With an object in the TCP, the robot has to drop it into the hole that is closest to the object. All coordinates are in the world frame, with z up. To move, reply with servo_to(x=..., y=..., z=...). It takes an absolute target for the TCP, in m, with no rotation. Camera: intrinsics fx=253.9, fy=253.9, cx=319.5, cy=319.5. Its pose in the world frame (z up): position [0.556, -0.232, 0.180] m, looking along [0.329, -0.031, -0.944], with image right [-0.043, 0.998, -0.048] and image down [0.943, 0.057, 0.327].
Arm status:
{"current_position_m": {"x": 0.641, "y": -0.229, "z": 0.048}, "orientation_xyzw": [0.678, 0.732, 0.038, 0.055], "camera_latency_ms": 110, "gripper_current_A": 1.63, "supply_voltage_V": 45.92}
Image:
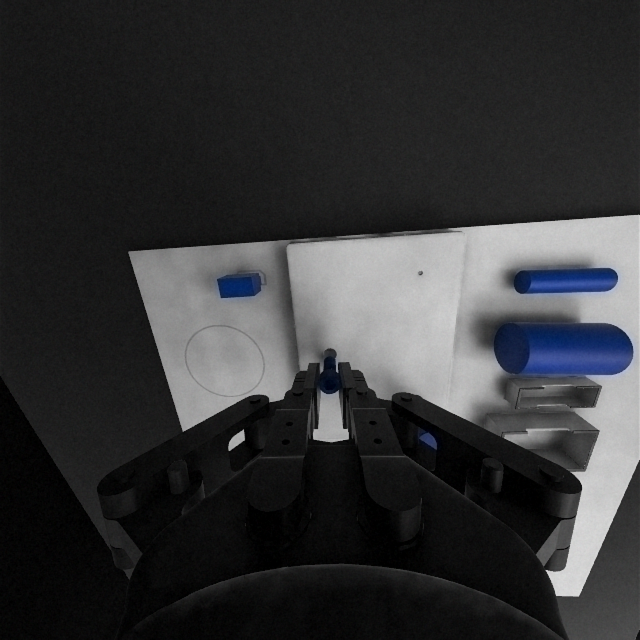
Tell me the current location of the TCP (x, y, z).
{"x": 0.641, "y": -0.229, "z": 0.048}

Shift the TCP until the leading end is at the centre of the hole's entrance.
servo_to(x=0.637, y=-0.229, z=0.046)
